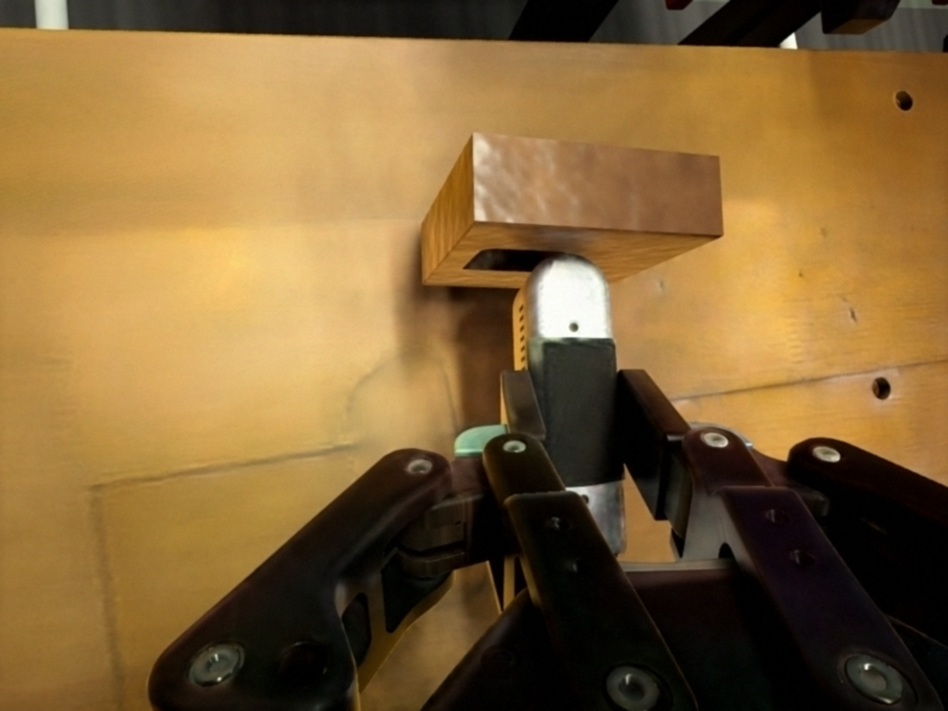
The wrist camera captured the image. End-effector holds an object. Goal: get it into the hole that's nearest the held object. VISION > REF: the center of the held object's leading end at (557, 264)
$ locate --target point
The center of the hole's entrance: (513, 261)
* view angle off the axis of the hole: 76 deg
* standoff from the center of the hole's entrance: 2.1 mm
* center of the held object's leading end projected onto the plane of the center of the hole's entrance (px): (557, 257)
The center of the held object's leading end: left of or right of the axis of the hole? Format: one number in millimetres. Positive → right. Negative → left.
12.9
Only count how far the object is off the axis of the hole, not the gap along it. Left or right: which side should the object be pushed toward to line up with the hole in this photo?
left
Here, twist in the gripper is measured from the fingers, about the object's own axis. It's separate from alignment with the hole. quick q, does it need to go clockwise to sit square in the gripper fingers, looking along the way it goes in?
no
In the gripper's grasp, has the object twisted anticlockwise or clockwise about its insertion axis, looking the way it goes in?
Clockwise
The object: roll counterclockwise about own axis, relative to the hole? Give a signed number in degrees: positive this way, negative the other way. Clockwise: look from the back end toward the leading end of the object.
8
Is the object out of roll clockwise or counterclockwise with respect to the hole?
counterclockwise
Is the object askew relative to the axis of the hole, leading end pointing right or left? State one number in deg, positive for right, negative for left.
-1
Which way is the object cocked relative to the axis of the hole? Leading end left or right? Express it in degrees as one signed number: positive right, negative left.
-1
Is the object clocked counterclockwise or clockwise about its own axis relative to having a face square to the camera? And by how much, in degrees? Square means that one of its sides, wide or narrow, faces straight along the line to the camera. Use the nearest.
clockwise, 15 deg
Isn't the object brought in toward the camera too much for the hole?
Yes
